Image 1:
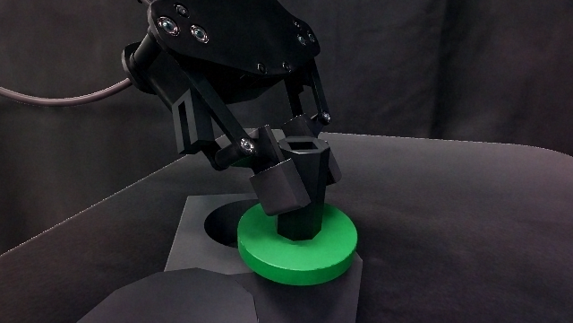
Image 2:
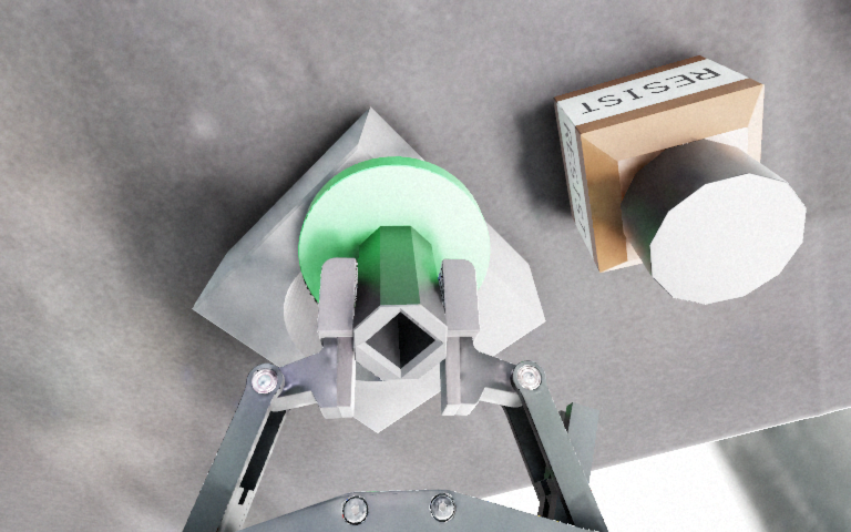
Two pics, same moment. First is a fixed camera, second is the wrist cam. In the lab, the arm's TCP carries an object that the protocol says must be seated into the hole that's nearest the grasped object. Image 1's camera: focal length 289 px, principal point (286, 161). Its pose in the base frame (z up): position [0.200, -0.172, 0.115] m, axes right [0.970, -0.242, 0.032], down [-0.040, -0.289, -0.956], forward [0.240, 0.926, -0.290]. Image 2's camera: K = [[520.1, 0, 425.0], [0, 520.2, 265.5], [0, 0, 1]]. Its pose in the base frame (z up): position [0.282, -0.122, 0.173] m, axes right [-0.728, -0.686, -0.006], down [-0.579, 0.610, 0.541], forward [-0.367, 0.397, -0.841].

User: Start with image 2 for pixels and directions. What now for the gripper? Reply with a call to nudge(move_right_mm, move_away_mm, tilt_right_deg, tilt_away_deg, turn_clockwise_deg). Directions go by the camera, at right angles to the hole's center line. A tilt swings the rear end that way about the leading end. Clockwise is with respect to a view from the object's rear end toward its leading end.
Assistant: nudge(-5.1, 33.1, -4, 5, 0)
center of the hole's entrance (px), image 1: (256, 220)
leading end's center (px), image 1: (296, 240)
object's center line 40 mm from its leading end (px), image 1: (302, 161)
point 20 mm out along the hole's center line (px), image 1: (256, 186)
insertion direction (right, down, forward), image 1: [-0.03, 0.96, 0.29]
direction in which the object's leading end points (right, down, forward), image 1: [-0.05, 0.92, 0.39]
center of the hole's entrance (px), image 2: (368, 321)
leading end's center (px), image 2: (395, 245)
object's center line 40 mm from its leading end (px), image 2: (399, 323)
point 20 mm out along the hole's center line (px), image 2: (361, 362)
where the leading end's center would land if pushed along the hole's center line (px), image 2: (395, 238)
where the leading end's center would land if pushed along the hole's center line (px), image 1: (296, 248)

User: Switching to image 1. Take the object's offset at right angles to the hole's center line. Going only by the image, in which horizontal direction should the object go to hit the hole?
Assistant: Leftward

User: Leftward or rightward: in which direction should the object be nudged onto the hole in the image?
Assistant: Leftward
